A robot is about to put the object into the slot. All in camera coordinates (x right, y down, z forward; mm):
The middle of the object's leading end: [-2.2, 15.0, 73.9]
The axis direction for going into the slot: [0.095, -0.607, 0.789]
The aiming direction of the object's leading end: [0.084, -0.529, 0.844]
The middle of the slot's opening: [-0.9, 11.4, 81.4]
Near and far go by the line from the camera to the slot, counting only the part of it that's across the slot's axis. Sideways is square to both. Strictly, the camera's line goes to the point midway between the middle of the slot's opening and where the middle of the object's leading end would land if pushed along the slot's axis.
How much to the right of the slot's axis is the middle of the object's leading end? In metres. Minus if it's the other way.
-0.0007

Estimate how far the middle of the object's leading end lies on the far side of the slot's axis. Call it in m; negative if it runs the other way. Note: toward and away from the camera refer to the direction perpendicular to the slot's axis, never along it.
-0.0016

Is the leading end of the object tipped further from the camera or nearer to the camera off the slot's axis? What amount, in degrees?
further, 6°
